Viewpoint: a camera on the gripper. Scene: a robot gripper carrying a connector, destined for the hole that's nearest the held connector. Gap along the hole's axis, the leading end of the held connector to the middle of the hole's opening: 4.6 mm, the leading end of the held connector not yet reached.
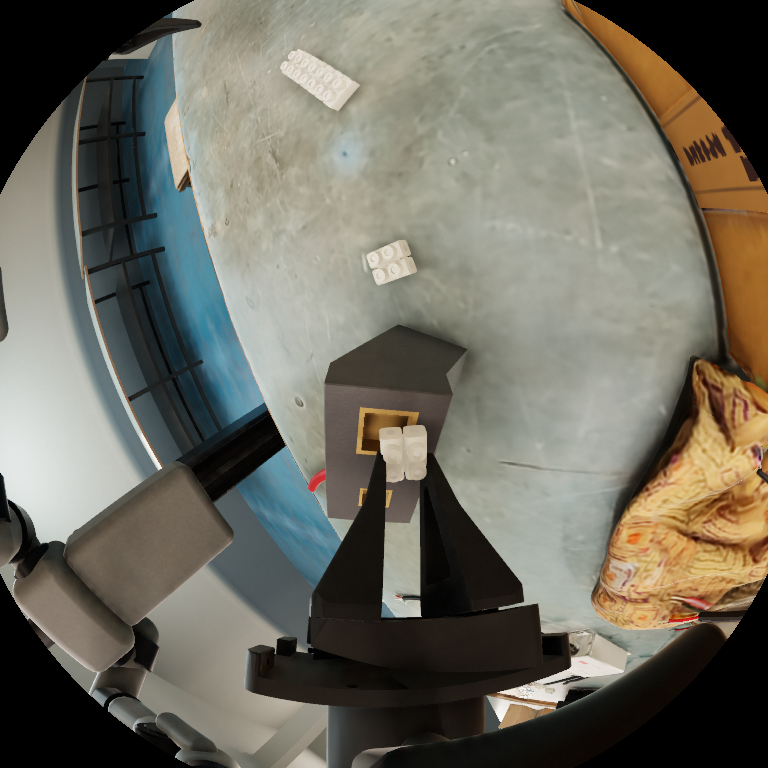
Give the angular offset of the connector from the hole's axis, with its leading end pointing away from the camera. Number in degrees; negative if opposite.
12

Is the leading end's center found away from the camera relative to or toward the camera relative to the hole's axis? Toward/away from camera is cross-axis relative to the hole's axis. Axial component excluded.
away

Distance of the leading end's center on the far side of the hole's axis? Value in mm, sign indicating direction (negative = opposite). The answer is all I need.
5

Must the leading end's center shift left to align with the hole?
yes

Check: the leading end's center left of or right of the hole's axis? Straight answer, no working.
right

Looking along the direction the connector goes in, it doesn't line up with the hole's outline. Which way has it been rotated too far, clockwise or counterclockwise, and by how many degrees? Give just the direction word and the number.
counterclockwise 10
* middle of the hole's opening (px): x=385, y=434
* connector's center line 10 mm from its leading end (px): x=404, y=459
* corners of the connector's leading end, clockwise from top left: x=379, y=428, x=423, y=424, x=423, y=465, x=383, y=468
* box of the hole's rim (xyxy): [361, 412, 412, 453]
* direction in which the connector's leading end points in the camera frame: [-0.04, -0.36, 0.93]
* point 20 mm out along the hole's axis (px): x=386, y=465
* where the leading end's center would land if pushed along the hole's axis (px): x=402, y=441
